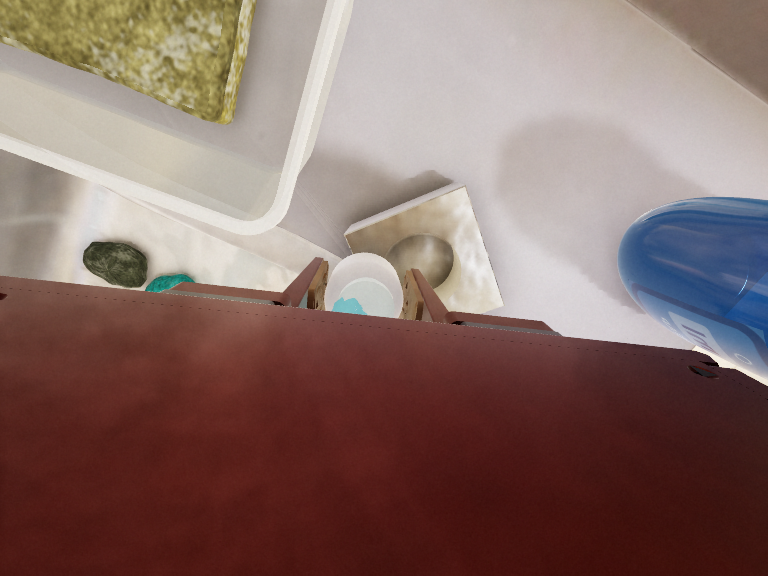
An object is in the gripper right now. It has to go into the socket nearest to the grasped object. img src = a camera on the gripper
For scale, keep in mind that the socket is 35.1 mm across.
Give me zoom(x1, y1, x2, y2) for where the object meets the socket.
zoom(200, 150, 510, 460)
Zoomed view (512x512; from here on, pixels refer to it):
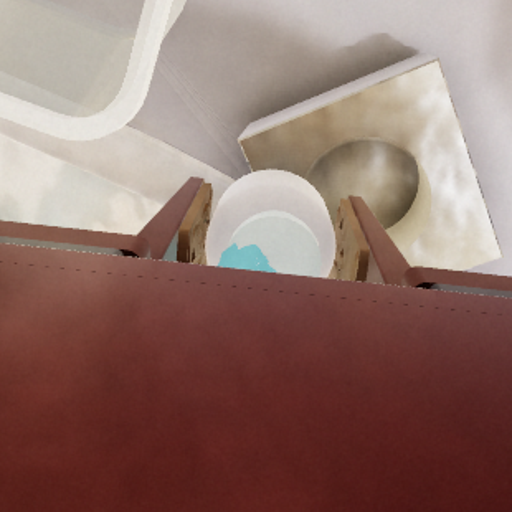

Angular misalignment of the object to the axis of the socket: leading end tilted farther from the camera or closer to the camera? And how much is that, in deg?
Farther, 5°

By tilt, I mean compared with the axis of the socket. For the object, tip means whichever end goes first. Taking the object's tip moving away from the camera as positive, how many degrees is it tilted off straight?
5°

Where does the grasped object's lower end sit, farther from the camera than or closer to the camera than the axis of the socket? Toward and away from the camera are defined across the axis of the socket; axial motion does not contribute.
Farther

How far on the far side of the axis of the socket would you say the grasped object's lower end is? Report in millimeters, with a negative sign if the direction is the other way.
7

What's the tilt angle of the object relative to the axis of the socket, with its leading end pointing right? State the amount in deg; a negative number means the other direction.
-4
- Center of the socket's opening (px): [365, 202]
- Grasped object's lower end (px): [271, 227]
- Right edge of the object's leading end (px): [329, 228]
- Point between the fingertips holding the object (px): [271, 231]
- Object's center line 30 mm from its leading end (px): [270, 260]
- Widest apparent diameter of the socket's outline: 133 px
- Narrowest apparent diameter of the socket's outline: 126 px
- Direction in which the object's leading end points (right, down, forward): [-0.04, -0.24, 0.97]
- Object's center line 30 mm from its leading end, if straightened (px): [259, 270]
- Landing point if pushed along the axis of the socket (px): [272, 223]
